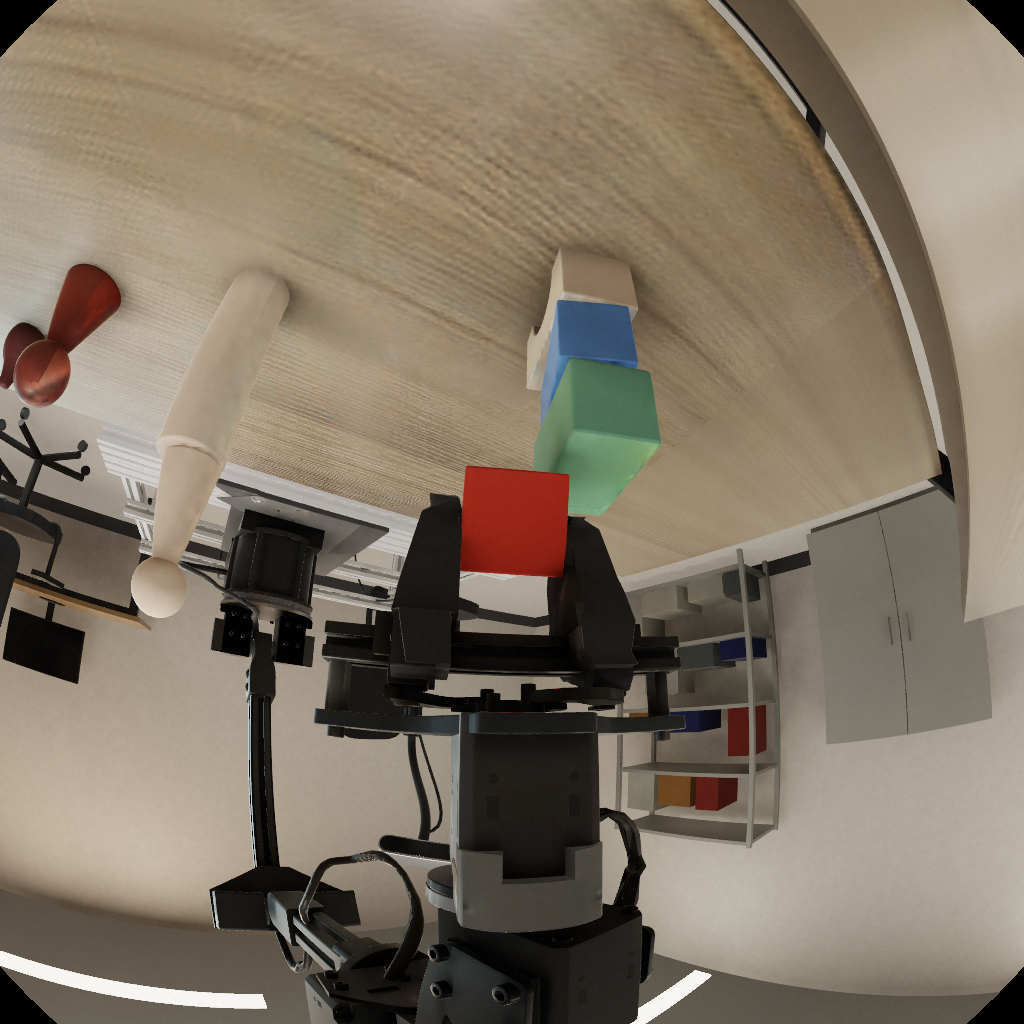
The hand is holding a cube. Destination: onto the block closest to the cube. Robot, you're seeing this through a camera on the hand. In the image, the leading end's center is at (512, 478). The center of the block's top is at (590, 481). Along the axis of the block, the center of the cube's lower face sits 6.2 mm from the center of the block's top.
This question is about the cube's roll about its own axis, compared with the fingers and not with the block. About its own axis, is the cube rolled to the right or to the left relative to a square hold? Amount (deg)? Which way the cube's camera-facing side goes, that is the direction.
2° left
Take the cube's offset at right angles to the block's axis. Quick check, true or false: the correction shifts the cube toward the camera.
False
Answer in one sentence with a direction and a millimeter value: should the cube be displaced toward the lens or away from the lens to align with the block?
It should be displaced 14 mm away from the lens.
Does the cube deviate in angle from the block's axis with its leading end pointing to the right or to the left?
right
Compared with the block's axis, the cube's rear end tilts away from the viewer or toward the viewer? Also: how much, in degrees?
16° away
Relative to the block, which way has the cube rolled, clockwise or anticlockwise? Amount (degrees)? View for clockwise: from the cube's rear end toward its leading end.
2° anticlockwise
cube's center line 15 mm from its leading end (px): (509, 526)
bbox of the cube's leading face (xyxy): [463, 464, 569, 490]
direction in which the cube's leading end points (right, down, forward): [0.06, -0.99, 0.13]
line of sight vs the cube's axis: 79°
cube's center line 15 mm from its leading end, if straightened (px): (510, 523)
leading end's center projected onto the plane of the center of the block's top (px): (513, 461)
